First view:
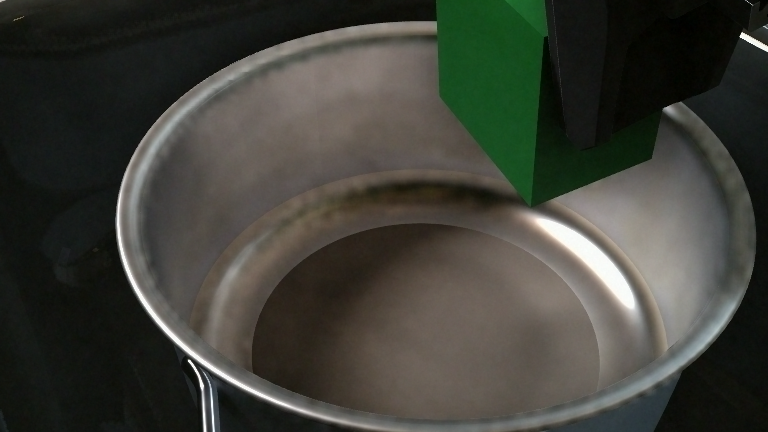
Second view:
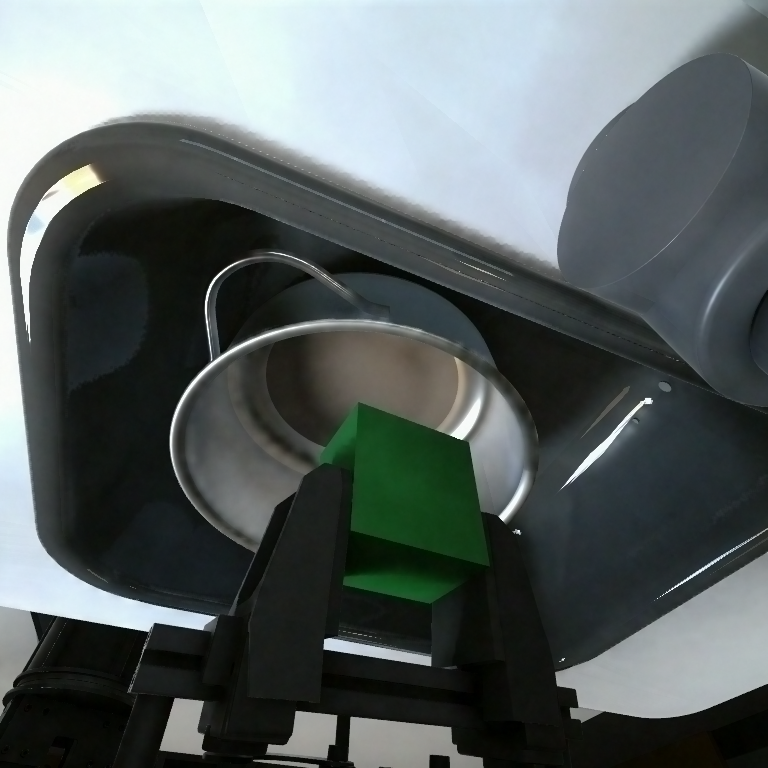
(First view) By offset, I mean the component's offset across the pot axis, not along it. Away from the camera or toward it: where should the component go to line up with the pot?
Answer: Toward it

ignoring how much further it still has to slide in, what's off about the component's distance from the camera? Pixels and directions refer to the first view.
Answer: it's too far

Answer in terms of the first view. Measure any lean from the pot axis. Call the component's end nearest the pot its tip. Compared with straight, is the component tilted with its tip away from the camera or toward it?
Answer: It's tilted with its tip away from the camera.

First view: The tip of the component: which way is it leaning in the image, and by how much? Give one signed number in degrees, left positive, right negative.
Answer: -3°

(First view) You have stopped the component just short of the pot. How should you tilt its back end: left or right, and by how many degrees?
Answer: Right, 3°

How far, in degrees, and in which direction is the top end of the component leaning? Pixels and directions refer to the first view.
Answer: 3° to the left

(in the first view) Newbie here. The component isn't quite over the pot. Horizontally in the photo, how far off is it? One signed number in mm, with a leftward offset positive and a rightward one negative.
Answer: -21 mm

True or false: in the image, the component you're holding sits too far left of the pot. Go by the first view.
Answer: False

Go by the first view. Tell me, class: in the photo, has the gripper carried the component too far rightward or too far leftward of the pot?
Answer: It has carried it too far rightward.
